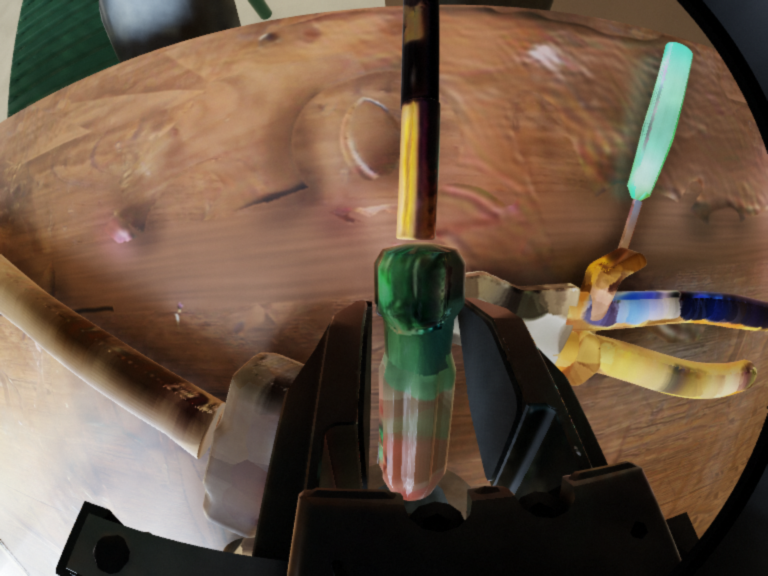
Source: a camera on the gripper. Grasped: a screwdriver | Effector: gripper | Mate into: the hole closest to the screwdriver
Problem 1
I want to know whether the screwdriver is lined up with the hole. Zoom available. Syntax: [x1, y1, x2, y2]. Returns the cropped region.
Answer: [290, 286, 580, 576]
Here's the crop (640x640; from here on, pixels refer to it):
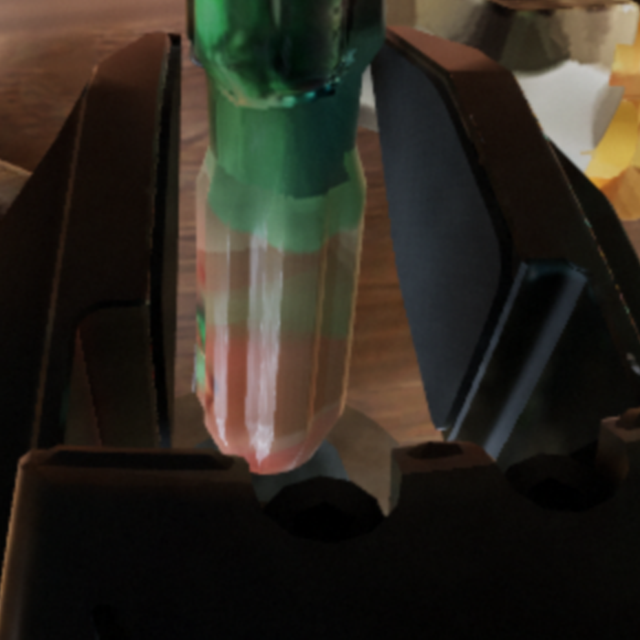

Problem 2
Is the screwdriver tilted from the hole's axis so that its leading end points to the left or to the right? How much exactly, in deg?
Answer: 3° right

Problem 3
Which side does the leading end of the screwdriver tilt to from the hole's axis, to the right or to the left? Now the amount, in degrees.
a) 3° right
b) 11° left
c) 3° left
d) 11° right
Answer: a

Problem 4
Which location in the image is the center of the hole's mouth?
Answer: (266, 476)

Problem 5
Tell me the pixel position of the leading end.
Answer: (268, 444)

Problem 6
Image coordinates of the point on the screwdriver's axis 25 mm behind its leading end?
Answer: (276, 319)

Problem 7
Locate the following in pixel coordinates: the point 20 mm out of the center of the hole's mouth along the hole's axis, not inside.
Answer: (280, 385)

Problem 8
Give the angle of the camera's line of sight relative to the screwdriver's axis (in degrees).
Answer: 47

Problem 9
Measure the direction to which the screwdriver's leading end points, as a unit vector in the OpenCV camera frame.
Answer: [-0.01, 0.97, 0.23]

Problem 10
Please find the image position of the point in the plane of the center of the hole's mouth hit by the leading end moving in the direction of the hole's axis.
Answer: (263, 473)
